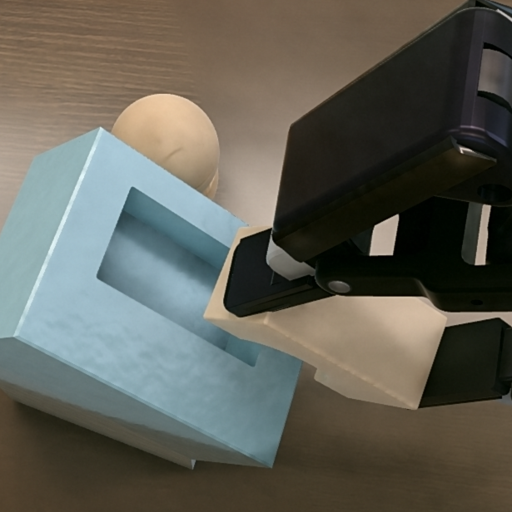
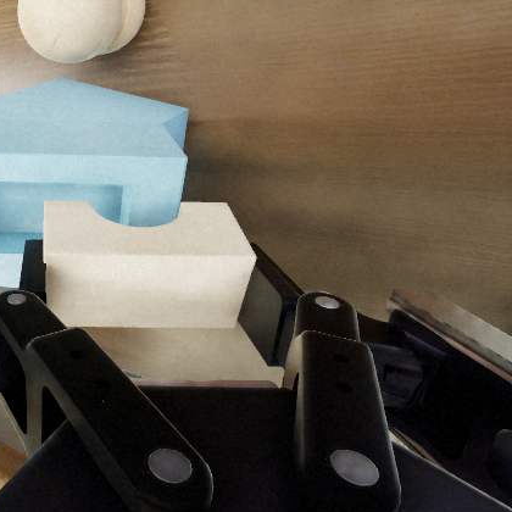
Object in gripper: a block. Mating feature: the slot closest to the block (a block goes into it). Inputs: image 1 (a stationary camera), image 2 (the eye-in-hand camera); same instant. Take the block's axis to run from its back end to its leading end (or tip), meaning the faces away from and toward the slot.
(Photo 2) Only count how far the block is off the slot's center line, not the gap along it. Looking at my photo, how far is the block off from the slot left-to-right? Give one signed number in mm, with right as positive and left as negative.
+29.1 mm

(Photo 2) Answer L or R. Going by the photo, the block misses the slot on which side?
R

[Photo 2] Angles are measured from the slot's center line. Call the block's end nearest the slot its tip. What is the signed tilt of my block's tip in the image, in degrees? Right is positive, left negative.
1.9°

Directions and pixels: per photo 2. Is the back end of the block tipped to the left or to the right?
left

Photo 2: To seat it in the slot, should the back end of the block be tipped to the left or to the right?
right

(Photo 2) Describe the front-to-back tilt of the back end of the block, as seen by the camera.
Leaning away from the camera

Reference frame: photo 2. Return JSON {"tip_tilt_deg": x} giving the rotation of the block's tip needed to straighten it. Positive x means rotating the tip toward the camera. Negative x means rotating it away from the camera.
{"tip_tilt_deg": -7.1}

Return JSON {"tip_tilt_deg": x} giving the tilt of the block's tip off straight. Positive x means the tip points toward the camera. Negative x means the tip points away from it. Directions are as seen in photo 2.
{"tip_tilt_deg": 7.1}
